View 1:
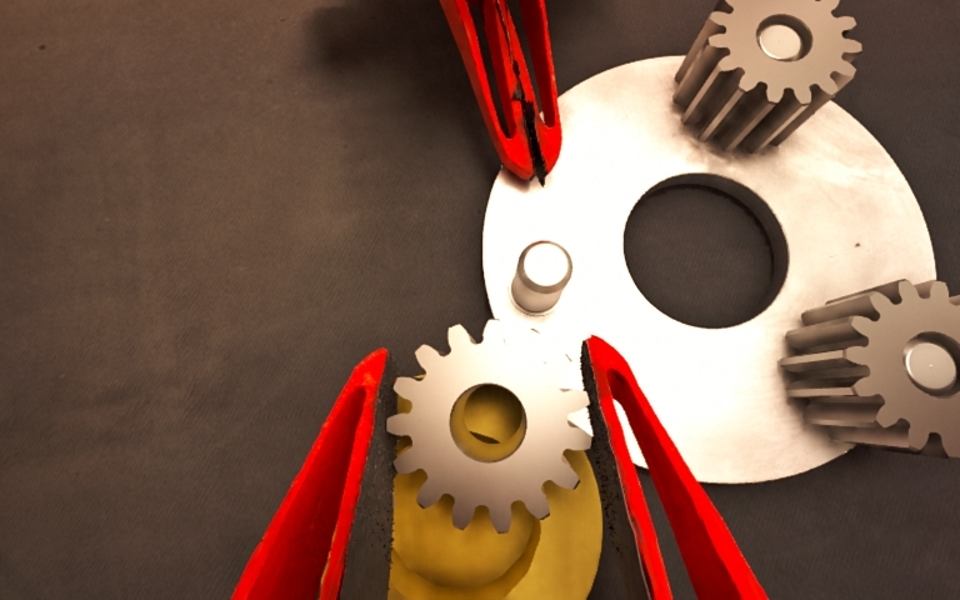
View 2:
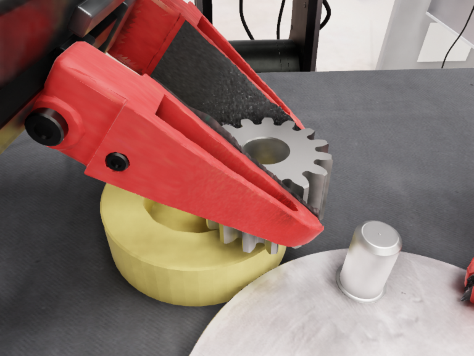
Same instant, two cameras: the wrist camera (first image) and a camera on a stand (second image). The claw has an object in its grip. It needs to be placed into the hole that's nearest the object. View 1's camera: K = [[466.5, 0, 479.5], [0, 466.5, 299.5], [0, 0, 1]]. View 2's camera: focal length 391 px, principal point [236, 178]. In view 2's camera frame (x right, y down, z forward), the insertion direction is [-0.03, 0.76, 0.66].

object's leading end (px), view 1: [492, 413]
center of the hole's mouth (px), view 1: [455, 518]
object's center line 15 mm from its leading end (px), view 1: [490, 418]
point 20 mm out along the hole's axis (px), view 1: [448, 541]
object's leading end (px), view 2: [263, 209]
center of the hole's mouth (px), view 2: [198, 190]
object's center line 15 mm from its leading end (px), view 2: [264, 176]
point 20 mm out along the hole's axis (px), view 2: [196, 149]
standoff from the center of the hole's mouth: 3.3 mm
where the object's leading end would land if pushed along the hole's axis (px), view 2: [262, 216]
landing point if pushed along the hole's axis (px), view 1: [492, 413]
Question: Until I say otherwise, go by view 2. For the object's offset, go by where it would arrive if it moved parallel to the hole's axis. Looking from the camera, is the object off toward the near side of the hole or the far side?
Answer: Near side
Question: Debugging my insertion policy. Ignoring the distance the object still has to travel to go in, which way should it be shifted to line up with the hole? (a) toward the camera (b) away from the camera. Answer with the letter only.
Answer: b
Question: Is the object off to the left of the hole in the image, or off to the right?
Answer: It's off to the right.
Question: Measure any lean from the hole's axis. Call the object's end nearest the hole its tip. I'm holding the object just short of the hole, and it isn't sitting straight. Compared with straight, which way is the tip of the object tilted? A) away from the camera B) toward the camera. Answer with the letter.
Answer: B
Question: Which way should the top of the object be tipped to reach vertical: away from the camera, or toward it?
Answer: toward
